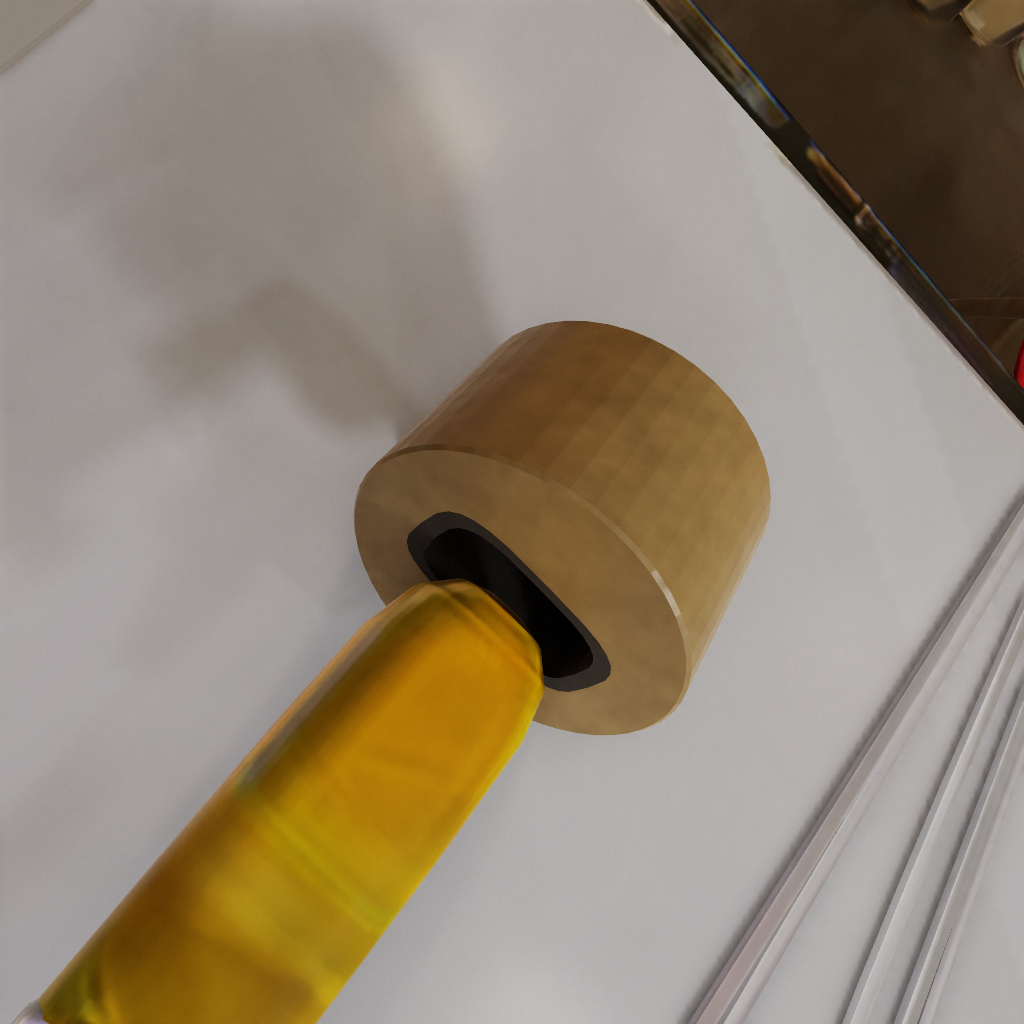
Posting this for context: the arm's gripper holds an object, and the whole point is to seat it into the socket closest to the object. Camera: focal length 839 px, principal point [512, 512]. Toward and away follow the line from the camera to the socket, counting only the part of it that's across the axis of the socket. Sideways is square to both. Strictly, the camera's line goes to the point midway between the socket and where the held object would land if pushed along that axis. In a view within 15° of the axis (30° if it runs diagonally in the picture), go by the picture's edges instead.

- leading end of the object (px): [503, 609]
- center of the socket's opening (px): [507, 606]

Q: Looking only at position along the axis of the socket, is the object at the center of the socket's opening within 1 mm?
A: yes
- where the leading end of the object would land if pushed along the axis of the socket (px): [504, 606]
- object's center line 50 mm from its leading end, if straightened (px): [289, 899]
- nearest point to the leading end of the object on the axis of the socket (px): [505, 608]

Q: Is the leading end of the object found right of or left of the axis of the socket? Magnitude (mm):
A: left, 0.2 mm

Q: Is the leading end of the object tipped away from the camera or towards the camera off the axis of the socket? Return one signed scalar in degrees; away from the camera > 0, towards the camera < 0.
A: -11

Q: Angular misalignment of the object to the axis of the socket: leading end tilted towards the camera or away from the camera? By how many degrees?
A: towards, 11 deg

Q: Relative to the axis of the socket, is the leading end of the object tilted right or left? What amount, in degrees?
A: right, 2 deg

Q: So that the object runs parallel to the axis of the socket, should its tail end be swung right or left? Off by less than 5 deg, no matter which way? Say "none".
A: none
